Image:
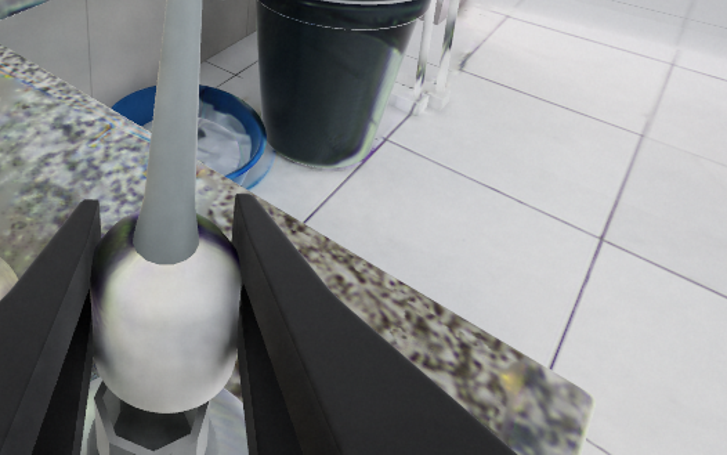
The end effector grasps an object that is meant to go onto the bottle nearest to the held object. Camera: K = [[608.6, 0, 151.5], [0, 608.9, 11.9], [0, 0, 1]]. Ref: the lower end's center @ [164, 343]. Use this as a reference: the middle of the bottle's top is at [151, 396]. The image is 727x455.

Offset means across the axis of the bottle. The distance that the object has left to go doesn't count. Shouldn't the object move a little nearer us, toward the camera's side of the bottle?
Yes
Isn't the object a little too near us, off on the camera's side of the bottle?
No
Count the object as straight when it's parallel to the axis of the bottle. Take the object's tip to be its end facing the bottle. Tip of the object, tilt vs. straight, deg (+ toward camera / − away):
4°
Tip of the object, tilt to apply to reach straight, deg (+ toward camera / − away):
-4°
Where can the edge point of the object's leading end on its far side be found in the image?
[164, 286]
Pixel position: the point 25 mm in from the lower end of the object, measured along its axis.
[166, 230]
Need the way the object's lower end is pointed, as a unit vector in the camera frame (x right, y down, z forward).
[0.00, 0.93, 0.38]
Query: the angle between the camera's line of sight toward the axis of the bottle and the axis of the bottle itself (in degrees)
31
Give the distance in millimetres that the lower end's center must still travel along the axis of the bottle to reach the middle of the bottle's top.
6.4 mm
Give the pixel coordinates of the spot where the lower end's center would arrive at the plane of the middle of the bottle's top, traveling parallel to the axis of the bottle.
[164, 366]
